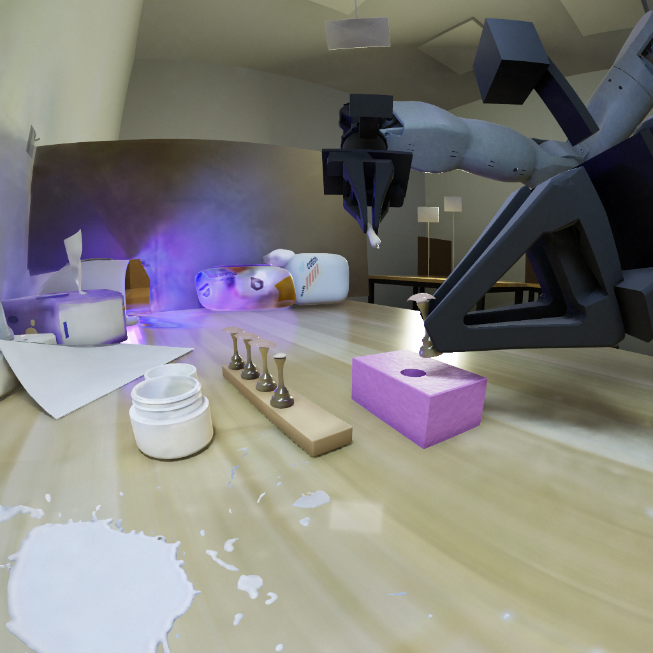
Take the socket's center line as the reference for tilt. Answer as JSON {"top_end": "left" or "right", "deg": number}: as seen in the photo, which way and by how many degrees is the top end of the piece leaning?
{"top_end": "left", "deg": 13}
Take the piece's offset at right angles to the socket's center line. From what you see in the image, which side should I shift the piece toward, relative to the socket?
The left
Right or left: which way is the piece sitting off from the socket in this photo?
right
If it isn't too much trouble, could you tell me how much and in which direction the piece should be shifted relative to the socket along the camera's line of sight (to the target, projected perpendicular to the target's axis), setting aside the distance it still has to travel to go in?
3.9 mm away from the camera
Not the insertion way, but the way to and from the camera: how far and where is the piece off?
3.9 mm too close to the camera
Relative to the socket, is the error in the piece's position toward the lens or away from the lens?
Toward the lens
